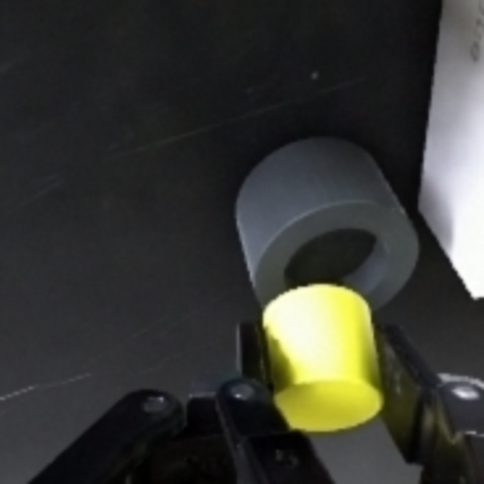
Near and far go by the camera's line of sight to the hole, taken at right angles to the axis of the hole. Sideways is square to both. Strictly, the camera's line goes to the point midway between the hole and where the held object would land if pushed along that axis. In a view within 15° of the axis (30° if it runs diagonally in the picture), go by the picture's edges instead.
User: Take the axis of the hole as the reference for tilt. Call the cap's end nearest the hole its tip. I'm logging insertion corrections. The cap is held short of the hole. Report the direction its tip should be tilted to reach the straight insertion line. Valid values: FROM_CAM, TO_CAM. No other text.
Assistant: FROM_CAM
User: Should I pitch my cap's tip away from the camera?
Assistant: Yes.
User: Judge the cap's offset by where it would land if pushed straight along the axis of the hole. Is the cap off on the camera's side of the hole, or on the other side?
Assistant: the other side
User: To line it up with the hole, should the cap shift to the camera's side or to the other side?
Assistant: the camera's side
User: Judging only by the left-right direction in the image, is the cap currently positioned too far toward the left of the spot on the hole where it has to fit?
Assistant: Yes
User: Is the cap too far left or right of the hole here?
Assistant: left
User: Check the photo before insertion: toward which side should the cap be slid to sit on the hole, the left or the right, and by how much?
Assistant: The right, 10.2 mm
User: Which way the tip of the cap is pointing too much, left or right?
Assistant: It points too much to the right.
